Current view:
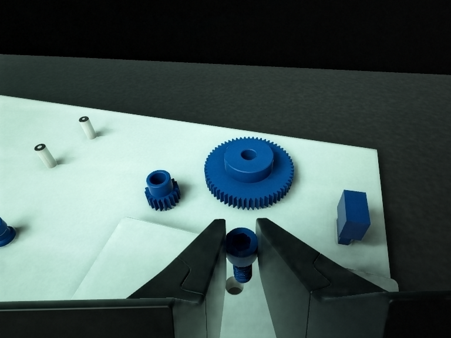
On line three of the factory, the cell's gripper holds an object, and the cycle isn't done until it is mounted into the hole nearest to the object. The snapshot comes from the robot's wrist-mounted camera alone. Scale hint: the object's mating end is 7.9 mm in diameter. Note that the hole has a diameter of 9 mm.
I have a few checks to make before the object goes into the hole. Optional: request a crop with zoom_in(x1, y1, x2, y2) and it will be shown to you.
zoom_in(190, 210, 310, 330)
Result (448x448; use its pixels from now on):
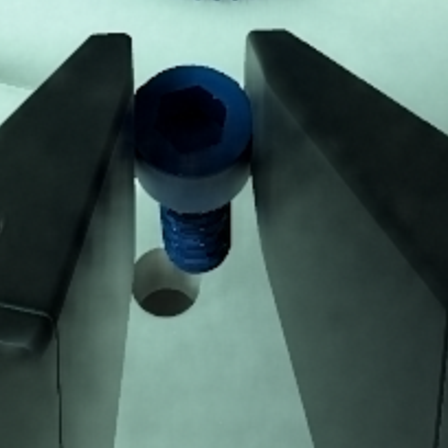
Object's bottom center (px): (197, 239)
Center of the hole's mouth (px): (165, 280)
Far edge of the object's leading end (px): (195, 206)
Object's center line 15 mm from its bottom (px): (193, 179)
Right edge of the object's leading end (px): (231, 238)
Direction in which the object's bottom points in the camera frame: [0.07, 0.69, 0.72]
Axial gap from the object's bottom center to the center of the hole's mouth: 19.0 mm
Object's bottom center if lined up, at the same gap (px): (162, 215)
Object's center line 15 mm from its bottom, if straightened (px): (197, 178)
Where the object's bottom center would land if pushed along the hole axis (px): (196, 303)
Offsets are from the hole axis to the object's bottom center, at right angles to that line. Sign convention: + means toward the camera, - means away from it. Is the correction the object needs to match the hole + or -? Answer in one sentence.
The correction is -.
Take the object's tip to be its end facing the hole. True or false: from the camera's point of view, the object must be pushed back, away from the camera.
True
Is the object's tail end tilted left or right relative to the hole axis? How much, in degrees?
1.3 degrees left
